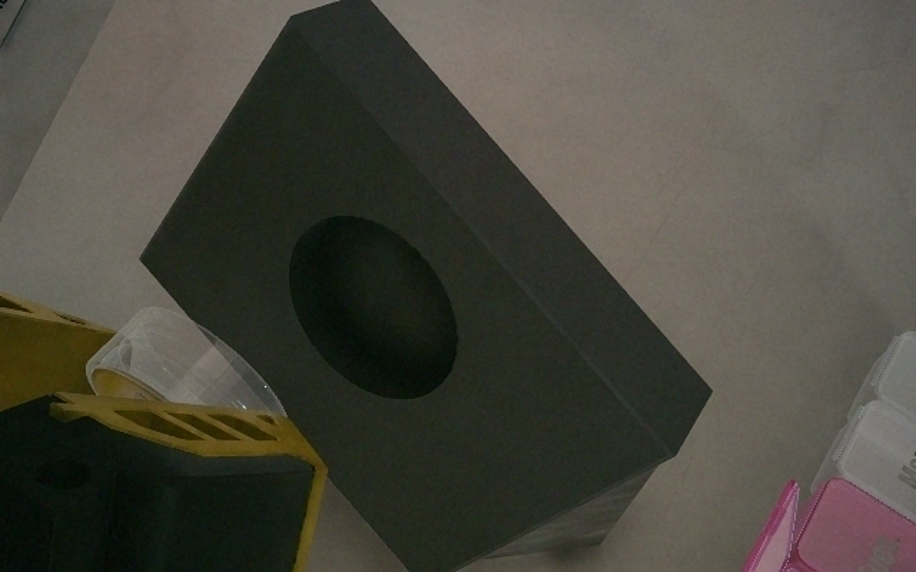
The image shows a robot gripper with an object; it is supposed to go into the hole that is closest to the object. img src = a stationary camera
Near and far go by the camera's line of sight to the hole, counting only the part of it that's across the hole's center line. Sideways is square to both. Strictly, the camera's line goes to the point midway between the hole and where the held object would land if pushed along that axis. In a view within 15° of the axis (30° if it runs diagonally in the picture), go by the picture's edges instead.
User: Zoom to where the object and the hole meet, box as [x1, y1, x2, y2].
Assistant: [10, 72, 510, 572]
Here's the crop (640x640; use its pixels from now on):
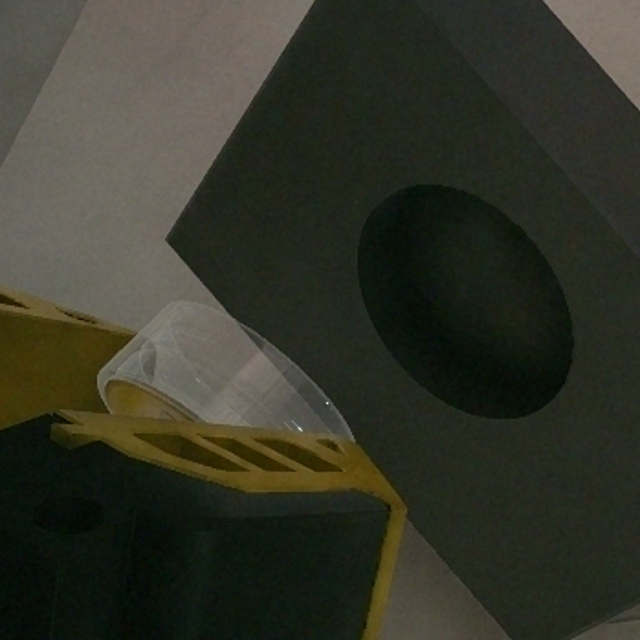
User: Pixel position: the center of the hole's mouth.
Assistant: (460, 306)
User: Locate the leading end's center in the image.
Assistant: (260, 389)
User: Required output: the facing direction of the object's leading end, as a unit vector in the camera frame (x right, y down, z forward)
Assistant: [0.52, -0.67, 0.53]
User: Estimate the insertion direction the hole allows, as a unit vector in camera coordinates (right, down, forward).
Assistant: [0.51, -0.43, 0.75]
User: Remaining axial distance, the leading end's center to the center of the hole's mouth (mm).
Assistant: 16 mm
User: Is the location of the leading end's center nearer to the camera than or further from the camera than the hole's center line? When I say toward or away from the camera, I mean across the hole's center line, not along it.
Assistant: Further
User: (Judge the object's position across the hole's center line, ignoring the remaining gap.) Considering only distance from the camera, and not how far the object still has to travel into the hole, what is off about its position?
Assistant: It is too far from the camera
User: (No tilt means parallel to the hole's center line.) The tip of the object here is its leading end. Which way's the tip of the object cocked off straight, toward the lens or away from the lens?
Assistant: Toward
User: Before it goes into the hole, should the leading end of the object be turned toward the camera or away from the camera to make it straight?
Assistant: away
